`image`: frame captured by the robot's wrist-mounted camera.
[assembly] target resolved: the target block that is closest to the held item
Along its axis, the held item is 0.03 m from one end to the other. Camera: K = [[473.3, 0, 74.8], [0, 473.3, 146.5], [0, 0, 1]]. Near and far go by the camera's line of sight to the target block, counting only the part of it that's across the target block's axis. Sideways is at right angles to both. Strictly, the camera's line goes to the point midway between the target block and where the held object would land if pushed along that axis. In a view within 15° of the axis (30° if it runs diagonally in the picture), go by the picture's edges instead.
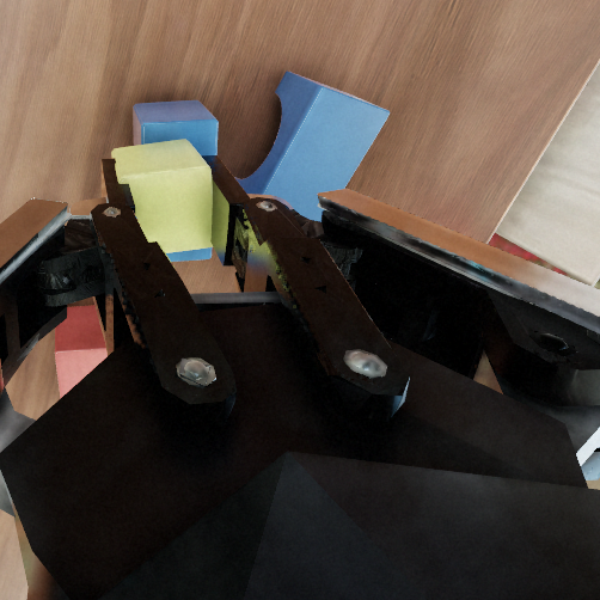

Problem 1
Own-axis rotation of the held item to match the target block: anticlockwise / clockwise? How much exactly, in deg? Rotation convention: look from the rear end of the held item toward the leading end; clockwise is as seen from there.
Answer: 5° clockwise

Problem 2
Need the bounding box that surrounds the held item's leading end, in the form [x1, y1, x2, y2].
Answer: [110, 136, 194, 218]

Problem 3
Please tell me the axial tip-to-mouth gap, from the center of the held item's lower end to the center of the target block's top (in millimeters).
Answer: 1.0

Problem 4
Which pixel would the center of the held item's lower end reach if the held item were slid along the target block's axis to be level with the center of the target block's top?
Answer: (153, 177)

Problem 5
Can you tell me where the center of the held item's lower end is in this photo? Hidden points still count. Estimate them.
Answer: (153, 178)

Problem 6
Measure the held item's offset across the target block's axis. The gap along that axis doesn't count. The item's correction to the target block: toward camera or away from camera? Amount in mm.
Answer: Away from camera, 11.5 mm.

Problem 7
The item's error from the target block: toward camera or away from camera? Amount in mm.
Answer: Toward camera, 11.5 mm.

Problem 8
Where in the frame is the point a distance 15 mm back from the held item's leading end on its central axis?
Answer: (160, 194)

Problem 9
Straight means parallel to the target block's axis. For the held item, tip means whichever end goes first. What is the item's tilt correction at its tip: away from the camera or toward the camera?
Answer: The tip needs 3° toward the camera.

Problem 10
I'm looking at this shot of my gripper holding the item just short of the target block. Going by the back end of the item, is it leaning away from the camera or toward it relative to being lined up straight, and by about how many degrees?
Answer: Toward the camera, 3°

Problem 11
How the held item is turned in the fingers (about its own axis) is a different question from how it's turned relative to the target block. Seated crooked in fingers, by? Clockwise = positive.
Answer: -7°

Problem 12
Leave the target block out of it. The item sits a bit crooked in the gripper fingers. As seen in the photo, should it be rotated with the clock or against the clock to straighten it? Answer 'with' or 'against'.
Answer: with

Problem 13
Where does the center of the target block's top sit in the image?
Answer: (179, 196)
